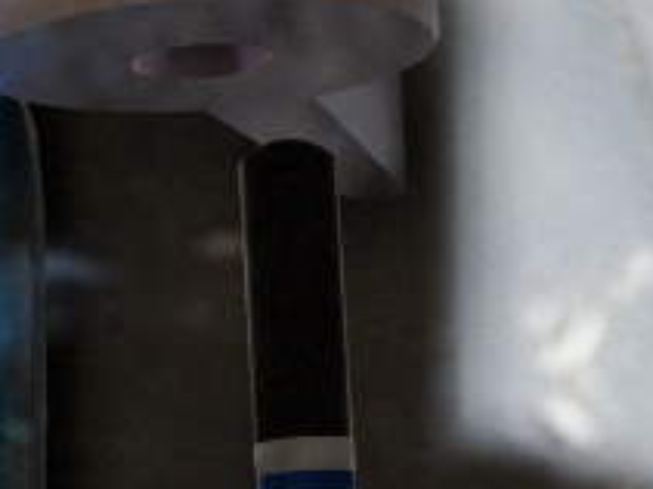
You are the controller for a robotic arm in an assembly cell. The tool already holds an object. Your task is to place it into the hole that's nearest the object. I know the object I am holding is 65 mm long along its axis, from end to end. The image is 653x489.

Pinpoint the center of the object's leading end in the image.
(286, 143)
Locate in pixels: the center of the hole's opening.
(201, 61)
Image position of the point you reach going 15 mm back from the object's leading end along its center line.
(297, 333)
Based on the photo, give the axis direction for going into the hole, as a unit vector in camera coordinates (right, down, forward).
[-0.05, -1.00, -0.03]
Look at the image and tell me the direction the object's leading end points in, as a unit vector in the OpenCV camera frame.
[-0.05, -1.00, 0.08]
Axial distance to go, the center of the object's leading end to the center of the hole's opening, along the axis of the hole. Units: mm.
6 mm
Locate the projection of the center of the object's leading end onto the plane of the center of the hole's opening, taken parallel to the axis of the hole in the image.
(282, 66)
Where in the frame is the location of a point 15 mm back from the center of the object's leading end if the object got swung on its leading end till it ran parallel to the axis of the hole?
(296, 336)
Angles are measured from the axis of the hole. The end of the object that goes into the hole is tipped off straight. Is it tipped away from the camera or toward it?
away
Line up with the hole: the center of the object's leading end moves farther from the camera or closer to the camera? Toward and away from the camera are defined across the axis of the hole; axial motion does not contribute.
closer
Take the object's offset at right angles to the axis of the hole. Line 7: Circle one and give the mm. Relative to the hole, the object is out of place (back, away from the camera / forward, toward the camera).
Back, away from the camera, 3 mm
